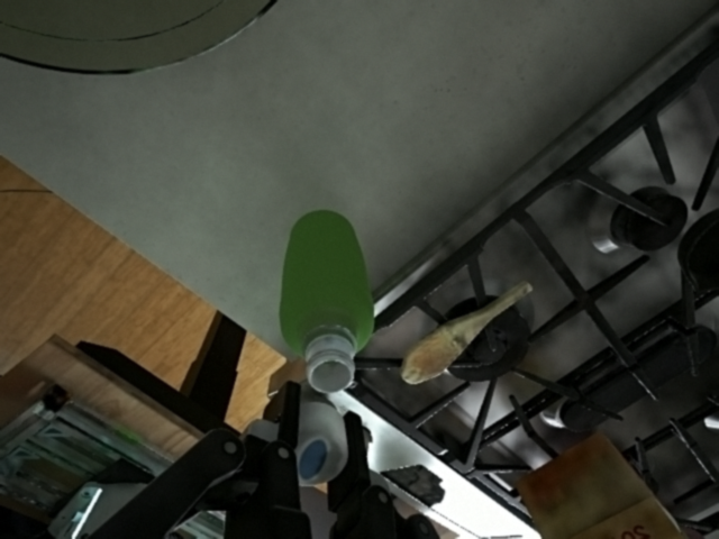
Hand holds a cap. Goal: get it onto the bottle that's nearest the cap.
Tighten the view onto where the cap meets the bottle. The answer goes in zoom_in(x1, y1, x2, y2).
zoom_in(210, 310, 420, 520)
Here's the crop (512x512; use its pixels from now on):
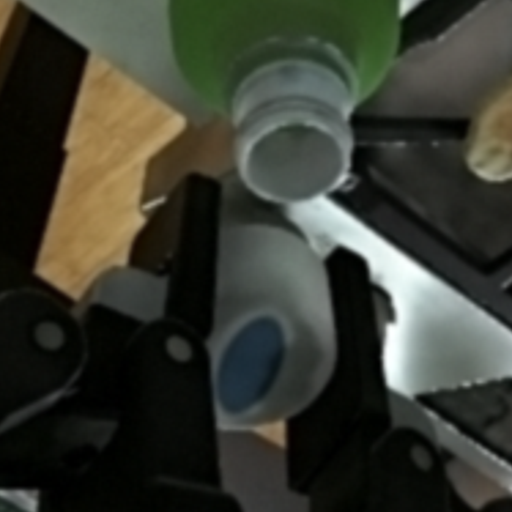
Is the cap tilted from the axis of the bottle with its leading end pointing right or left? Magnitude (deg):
Left, 2.5°
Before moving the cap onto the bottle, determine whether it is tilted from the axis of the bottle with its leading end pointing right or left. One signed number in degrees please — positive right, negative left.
-2.5
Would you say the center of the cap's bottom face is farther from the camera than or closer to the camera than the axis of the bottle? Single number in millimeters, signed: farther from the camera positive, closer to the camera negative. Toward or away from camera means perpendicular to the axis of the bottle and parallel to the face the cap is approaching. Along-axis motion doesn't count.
-6.8
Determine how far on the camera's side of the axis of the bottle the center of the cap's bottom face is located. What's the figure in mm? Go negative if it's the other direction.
6.8
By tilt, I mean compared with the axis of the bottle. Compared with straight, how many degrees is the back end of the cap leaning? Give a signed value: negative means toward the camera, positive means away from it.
-8.0°
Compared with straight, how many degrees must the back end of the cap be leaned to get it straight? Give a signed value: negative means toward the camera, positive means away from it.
+8.0°
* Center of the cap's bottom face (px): (246, 292)
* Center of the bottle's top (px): (294, 162)
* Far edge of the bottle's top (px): (294, 205)
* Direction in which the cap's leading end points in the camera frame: [-0.15, -0.32, 0.94]
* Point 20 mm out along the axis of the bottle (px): (297, 229)
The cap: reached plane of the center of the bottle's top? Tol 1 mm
No
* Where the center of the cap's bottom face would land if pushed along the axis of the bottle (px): (249, 141)
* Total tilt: 8.4°
